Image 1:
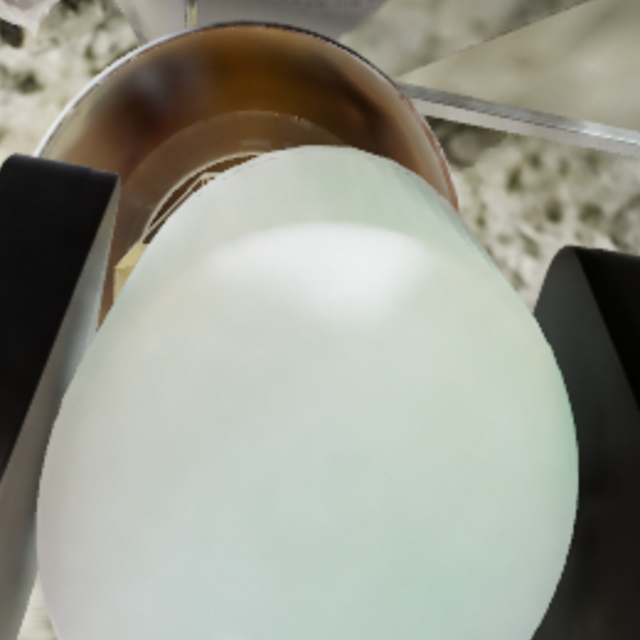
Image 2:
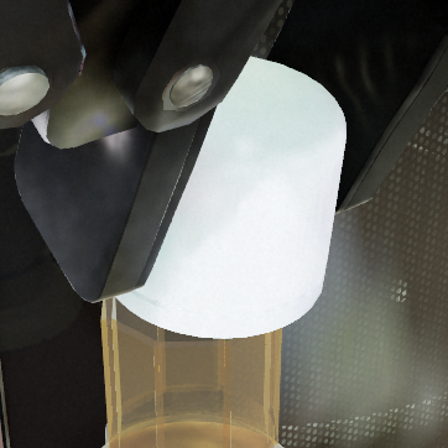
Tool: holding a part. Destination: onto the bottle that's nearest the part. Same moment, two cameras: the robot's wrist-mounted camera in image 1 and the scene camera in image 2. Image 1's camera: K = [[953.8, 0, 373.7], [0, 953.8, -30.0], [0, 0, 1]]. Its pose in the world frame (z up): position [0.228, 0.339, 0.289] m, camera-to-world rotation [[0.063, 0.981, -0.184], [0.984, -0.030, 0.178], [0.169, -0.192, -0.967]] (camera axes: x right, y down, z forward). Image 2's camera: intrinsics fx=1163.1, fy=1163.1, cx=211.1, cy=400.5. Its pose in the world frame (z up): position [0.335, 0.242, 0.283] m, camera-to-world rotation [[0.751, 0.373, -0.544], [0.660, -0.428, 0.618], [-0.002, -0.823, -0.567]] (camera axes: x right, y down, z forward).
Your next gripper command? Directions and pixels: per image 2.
Tilt the part's rear end 4° left and 7° away from the camera, pivoting on its leading end. Shift the part 3.1 mm left and 1.8 mm toward the camera. Then push it straight on.
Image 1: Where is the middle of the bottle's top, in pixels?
(262, 322)
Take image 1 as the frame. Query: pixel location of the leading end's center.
(308, 340)
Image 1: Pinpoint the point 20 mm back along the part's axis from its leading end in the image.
(329, 450)
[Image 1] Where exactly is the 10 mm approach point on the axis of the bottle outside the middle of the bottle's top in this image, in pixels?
(270, 344)
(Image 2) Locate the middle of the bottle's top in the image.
(190, 299)
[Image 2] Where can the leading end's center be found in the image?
(213, 268)
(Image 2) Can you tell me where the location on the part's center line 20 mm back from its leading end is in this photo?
(223, 135)
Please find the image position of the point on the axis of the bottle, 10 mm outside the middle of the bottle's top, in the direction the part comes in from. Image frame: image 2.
(189, 233)
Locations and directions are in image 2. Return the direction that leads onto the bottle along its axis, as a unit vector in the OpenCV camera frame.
[0.00, 0.82, 0.57]
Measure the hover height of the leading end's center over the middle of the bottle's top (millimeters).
3.9 mm
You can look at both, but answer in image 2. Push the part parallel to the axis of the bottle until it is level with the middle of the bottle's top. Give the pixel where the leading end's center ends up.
(213, 293)
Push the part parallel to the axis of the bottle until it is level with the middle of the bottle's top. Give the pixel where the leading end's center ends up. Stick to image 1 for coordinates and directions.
(304, 332)
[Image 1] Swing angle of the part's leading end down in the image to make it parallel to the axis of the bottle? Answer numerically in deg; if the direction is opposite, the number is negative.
+7
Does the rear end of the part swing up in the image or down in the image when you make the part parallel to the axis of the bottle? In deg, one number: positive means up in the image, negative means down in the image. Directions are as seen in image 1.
+7
